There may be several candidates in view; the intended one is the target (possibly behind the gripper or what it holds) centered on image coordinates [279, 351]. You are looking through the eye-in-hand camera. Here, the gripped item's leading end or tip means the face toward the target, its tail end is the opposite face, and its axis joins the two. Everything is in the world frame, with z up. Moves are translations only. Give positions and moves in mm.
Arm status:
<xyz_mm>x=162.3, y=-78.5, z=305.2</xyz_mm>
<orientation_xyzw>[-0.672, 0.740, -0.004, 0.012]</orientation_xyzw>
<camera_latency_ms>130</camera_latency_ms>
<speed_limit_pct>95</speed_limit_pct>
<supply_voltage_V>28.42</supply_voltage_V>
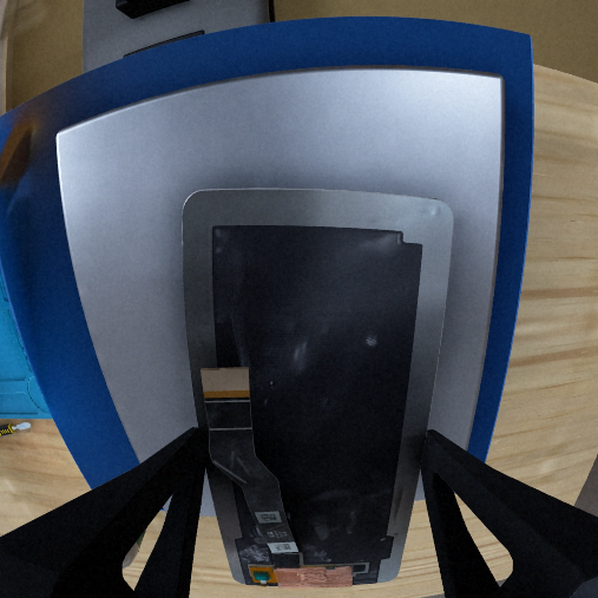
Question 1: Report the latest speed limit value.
95%

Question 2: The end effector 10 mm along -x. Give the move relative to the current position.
x=-10.0, y=0.0, z=0.0
